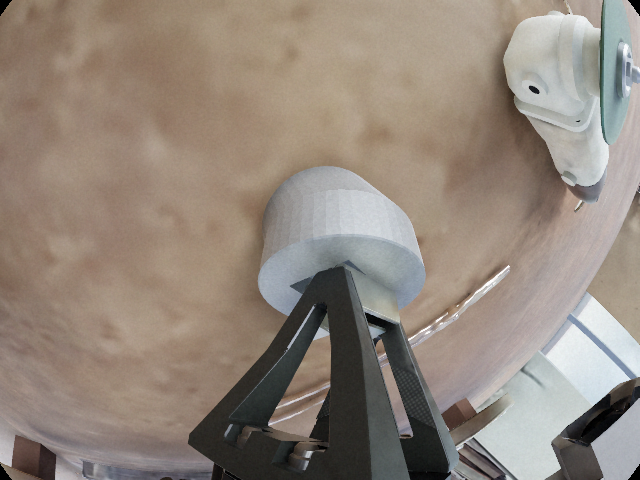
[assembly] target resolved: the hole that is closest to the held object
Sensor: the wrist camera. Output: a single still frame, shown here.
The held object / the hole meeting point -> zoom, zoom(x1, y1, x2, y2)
zoom(240, 140, 470, 370)
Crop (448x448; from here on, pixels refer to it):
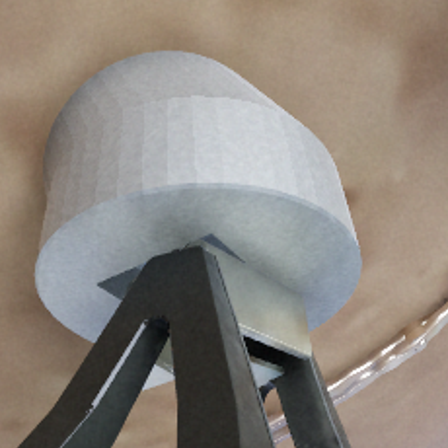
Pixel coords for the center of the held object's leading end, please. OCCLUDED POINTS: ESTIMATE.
(214, 285)
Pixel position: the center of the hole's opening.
(199, 296)
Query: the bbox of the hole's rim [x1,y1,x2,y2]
[94, 233, 294, 341]
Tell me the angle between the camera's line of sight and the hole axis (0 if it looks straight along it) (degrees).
59.4
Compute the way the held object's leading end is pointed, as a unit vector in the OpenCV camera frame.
[0.02, -0.76, 0.65]
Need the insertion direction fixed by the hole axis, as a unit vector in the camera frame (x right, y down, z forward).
[0.01, -0.75, 0.67]
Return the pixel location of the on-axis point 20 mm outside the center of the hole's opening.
(202, 375)
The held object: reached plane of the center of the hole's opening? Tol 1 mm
Yes
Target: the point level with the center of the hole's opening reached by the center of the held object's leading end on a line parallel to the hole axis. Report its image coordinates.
(214, 283)
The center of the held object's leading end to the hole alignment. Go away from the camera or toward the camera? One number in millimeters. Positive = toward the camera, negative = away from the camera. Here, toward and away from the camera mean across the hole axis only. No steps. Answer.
-6
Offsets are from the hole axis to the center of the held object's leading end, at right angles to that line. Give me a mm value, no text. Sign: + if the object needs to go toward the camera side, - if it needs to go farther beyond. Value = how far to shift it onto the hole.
-6
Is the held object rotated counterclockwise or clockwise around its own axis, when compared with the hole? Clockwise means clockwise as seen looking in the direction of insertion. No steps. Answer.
Counterclockwise
